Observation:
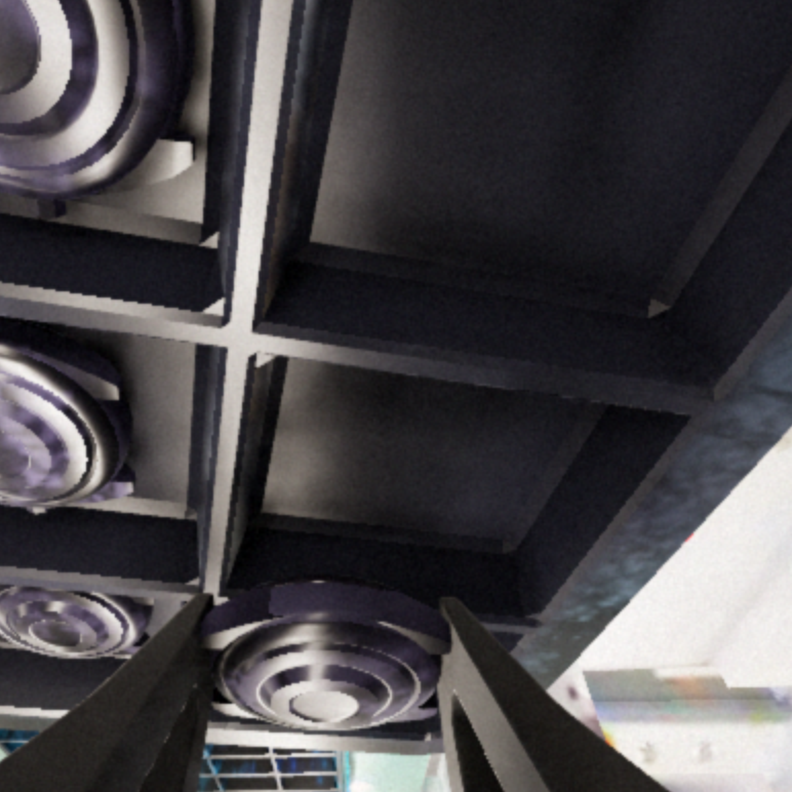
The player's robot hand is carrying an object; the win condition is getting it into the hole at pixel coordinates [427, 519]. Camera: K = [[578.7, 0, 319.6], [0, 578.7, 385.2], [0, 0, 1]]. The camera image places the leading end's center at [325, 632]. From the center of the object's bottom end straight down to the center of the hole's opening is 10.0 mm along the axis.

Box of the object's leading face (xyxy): [216, 568, 435, 683]
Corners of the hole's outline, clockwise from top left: [251, 352], [705, 418], [540, 627], [219, 595]
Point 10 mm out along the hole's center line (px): [436, 569]
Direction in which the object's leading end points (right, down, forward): [0.02, -0.62, 0.78]
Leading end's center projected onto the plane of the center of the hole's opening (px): [325, 583]
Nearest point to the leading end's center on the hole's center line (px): [436, 569]
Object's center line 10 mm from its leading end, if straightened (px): [326, 689]
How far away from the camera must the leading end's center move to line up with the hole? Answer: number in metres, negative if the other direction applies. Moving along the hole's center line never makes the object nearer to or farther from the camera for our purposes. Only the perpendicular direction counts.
-0.017
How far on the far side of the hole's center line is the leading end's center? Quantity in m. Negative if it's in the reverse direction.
0.017
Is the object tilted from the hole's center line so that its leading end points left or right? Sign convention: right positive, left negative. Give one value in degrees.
1
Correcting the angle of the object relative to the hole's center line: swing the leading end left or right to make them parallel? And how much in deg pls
Left, 1°
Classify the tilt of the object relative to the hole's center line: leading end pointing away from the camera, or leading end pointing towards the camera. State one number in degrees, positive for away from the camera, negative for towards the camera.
0
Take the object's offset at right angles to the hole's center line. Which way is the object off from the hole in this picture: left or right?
left
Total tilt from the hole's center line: 1°
